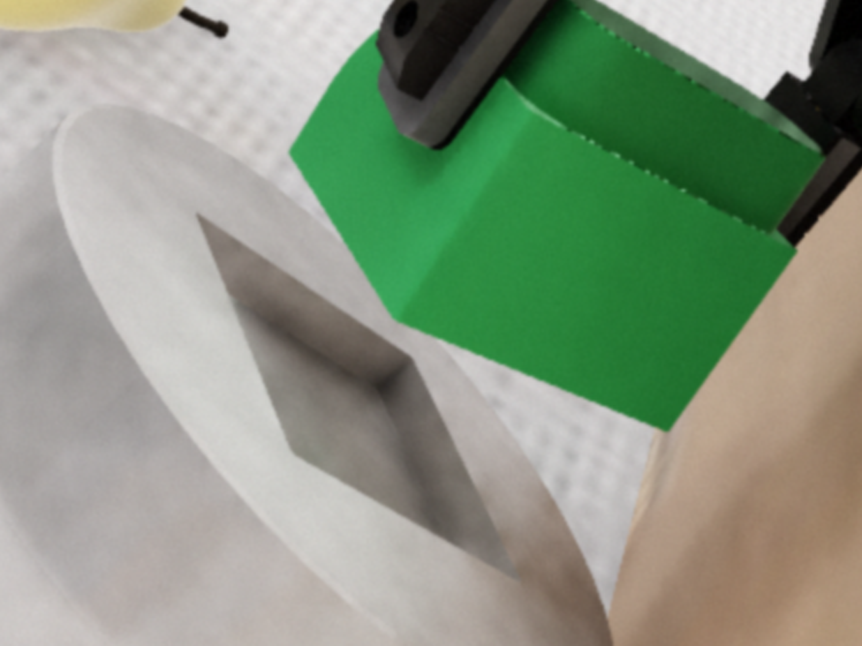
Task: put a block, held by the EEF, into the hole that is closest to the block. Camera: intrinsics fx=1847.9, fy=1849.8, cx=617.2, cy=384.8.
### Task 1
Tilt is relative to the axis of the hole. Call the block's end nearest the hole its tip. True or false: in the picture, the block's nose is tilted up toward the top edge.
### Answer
False

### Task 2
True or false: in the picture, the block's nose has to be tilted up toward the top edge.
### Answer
True

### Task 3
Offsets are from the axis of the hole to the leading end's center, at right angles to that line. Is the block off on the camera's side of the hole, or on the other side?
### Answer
the other side

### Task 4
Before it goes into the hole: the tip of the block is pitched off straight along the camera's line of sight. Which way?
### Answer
Away from the lens

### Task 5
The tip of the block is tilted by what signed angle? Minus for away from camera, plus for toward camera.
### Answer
-3°

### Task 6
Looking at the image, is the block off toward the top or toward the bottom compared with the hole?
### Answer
It's off toward the top of the image.

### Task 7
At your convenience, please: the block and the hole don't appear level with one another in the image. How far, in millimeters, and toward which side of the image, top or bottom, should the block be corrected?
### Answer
Toward the bottom, 1 mm
